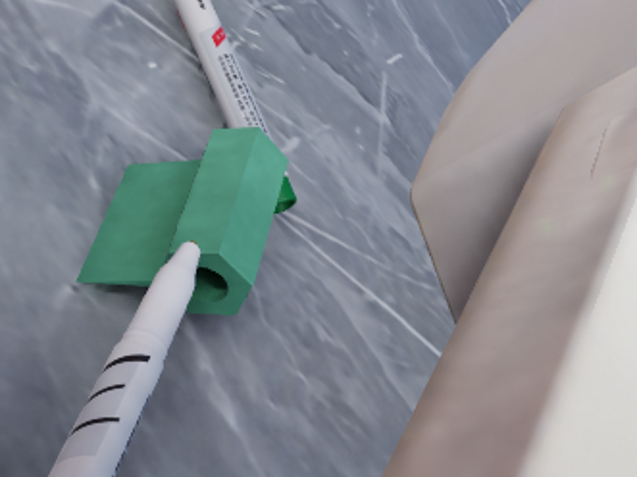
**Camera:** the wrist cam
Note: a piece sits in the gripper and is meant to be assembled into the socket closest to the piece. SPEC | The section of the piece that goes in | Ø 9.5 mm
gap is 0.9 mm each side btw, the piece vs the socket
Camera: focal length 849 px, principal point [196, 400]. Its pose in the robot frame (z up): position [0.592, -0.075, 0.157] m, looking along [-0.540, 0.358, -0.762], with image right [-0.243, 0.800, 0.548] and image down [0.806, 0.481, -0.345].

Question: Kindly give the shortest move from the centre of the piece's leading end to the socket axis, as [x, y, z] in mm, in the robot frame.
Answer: [0.0, 9.1, -9.8]

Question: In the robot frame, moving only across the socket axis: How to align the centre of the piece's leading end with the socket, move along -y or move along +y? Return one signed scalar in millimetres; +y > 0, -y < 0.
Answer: +9.1

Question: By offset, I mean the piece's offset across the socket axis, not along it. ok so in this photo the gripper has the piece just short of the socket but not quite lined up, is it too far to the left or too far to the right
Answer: too far to the left

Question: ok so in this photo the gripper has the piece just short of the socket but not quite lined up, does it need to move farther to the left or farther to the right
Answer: farther to the right

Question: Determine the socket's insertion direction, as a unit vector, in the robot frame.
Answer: [-1.00, 0.00, 0.00]

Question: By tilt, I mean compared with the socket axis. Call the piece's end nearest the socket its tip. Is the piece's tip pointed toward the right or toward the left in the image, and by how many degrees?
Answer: Toward the right, 5°

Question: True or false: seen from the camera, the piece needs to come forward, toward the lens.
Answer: False

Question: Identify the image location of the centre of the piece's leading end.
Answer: [194, 241]

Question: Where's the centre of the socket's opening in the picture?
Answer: [203, 284]

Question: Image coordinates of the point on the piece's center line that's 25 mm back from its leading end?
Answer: [152, 329]

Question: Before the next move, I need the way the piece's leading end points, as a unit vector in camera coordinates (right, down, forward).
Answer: [0.32, -0.77, 0.55]

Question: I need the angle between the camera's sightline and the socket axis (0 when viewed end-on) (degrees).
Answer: 50°

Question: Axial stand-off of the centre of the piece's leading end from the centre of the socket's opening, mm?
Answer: 0.4 mm

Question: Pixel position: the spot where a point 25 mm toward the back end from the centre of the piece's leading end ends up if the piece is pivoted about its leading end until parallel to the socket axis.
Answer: [162, 334]

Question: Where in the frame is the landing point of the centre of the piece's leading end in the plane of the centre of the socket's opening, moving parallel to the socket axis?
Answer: [194, 240]
